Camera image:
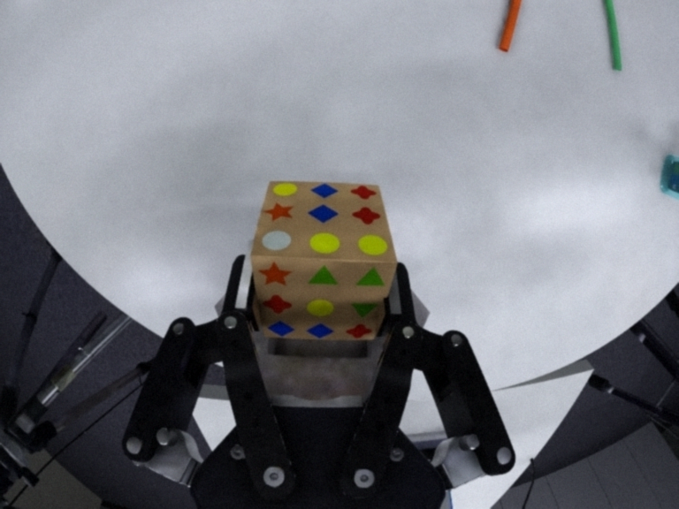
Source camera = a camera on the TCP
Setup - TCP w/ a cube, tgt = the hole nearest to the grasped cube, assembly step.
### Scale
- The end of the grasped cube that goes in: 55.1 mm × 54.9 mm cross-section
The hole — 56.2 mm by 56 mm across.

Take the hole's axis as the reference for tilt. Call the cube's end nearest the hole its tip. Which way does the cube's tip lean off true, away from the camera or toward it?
Toward

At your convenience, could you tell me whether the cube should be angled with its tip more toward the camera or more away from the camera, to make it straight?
Away
